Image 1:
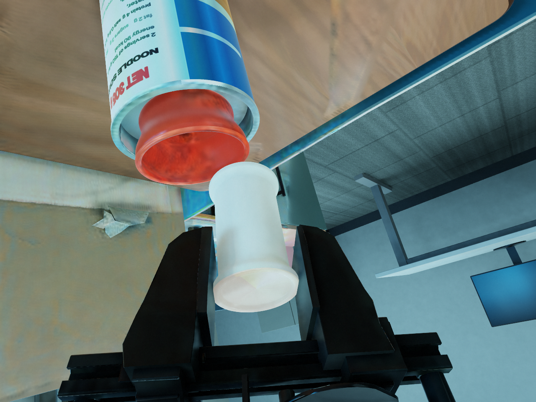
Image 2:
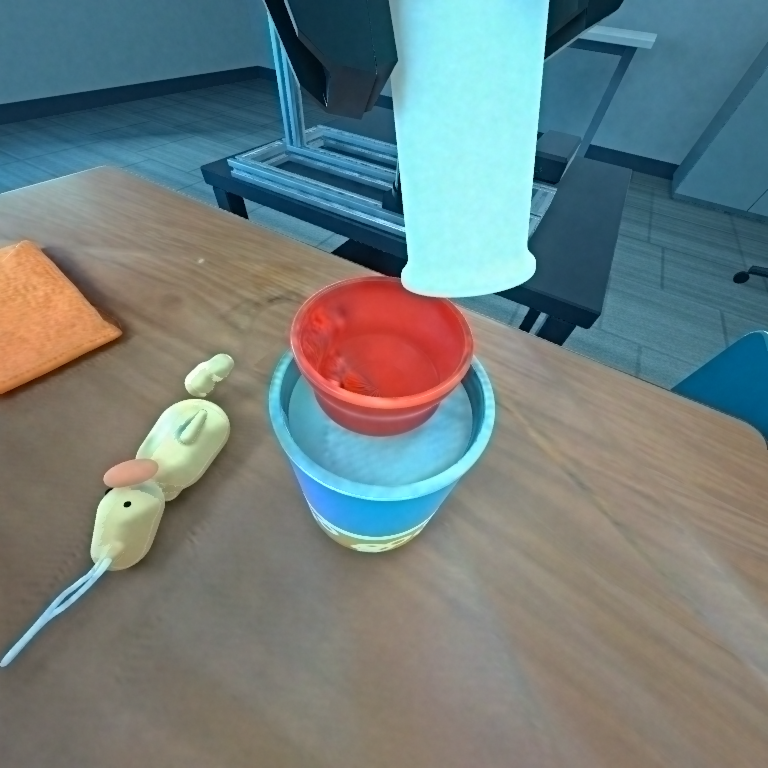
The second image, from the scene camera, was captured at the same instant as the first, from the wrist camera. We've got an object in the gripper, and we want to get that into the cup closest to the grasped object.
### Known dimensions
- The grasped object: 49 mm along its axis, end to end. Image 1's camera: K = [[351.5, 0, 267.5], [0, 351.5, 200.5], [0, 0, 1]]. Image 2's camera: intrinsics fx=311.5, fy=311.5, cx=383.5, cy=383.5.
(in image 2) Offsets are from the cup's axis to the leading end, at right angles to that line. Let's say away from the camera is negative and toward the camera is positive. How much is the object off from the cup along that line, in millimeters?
-6.5 mm
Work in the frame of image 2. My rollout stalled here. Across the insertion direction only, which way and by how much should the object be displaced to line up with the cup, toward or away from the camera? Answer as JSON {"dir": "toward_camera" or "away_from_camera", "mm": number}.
{"dir": "toward_camera", "mm": 6.5}
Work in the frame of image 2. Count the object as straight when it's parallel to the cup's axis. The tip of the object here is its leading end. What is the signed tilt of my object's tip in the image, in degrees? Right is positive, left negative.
16°
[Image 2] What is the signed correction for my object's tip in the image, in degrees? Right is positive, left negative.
-16°
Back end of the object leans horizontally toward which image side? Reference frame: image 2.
Left
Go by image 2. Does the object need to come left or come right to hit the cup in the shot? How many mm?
Left, 16.8 mm
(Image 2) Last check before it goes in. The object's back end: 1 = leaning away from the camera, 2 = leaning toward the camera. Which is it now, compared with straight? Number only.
1
